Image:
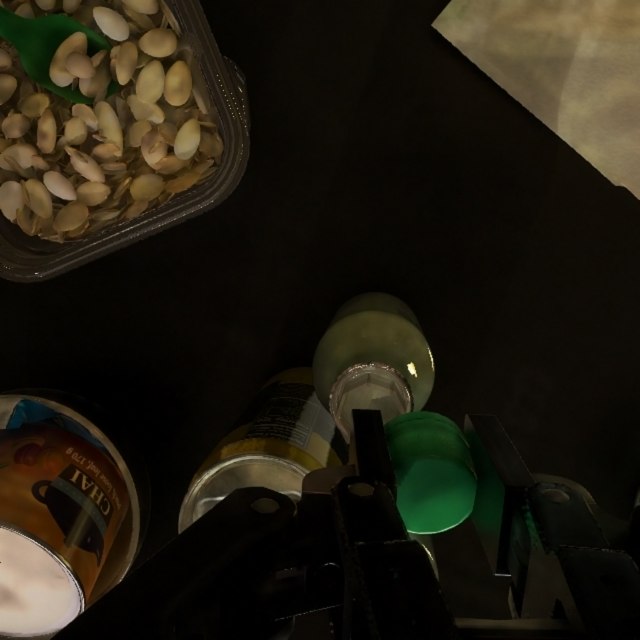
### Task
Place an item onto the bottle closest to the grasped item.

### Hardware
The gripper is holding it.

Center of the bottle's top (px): (370, 417)
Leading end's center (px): (418, 450)
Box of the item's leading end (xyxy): [371, 410, 465, 487]
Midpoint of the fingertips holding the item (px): (419, 446)
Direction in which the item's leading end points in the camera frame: [0.01, -0.44, 0.90]
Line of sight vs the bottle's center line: 16°
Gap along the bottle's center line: 19.0 mm
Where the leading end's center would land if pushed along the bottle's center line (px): (414, 429)
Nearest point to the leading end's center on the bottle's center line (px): (369, 437)

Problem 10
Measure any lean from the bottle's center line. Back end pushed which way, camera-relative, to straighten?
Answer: Toward the camera.

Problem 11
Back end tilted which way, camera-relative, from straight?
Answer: Away from the camera.

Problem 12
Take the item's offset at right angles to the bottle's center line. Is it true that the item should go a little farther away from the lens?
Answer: No

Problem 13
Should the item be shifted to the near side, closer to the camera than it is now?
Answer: Yes

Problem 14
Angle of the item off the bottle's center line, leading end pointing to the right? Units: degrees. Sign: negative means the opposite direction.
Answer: -3

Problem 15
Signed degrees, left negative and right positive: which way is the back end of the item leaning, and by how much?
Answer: +3°

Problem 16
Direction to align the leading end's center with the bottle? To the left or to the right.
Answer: Left

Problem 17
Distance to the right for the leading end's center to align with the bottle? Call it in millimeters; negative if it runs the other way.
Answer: -12.7
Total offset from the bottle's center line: 13.3 mm
